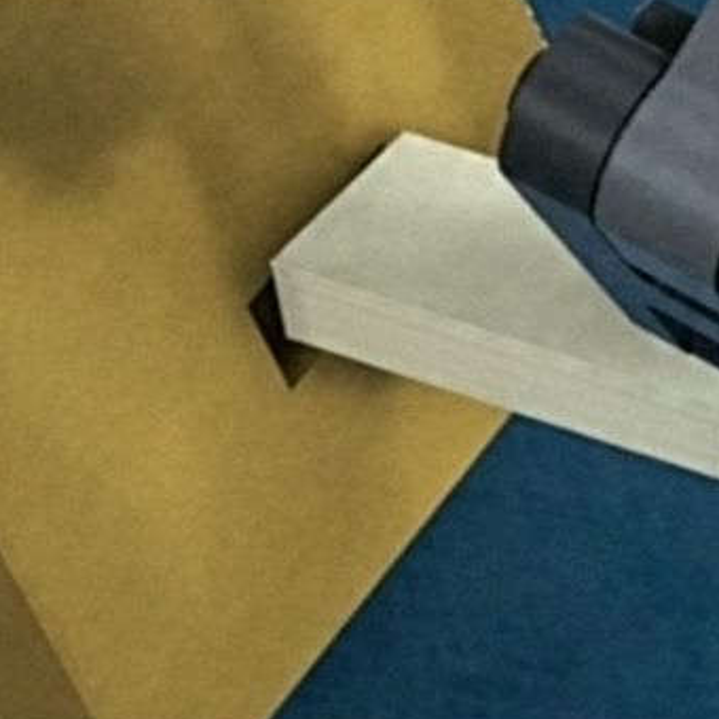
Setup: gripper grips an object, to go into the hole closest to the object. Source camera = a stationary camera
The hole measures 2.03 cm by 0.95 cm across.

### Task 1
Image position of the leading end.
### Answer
(346, 233)

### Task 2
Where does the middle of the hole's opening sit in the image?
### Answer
(336, 266)

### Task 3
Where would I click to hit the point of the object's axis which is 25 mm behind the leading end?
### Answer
(596, 312)

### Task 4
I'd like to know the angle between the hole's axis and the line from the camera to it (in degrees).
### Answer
49°

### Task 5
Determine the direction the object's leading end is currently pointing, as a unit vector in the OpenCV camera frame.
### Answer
[-0.81, -0.22, 0.54]

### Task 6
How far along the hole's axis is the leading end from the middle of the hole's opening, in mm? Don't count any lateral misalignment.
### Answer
3 mm

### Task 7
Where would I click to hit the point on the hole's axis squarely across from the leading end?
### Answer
(364, 270)

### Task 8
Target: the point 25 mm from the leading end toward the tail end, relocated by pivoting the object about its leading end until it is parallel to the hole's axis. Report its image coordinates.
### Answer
(580, 265)

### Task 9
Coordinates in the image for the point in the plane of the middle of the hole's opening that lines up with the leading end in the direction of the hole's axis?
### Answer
(318, 229)

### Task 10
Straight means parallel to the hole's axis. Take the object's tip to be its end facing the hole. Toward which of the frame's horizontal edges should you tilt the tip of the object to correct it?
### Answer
Toward the bottom edge

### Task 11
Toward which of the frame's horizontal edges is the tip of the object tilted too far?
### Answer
Toward the top edge

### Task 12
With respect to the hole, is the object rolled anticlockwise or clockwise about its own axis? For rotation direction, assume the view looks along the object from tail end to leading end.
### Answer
Clockwise

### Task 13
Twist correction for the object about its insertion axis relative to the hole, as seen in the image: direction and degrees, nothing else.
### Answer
counterclockwise 7°

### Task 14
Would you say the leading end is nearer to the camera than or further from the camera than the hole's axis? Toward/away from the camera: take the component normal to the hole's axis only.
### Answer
Nearer

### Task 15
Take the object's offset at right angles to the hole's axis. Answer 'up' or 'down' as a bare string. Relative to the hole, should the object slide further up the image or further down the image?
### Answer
down

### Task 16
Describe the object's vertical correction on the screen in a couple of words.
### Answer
Move it down

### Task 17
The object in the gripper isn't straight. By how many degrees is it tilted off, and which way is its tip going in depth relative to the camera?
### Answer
8°, tip toward the camera

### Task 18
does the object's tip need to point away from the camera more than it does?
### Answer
yes
